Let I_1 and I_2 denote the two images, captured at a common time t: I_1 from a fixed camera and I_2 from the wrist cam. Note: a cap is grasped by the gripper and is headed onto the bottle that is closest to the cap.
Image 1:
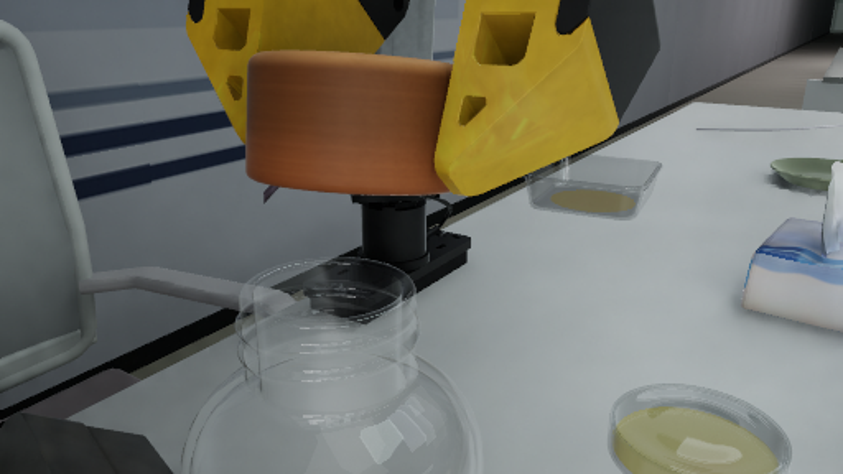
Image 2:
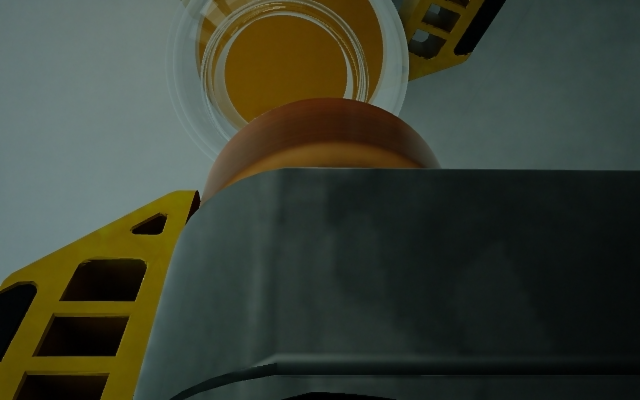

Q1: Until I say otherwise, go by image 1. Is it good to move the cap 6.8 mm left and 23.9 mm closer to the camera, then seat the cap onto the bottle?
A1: No. Swing the cap's rear end 4 deg left and 8 deg closer to the camera, pivoting on its leading end. Then make that move, and push it straight on.
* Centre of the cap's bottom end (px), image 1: (356, 182)
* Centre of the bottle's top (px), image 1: (328, 285)
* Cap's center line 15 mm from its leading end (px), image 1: (359, 116)
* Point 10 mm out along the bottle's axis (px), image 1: (326, 239)
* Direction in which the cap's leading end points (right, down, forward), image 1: [-0.06, 0.98, 0.18]
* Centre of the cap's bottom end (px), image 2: (325, 212)
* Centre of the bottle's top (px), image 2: (283, 87)
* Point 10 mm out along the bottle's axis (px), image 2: (281, 93)
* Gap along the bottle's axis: 15.5 mm
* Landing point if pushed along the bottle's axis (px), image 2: (323, 191)
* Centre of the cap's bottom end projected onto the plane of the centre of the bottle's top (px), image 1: (357, 245)
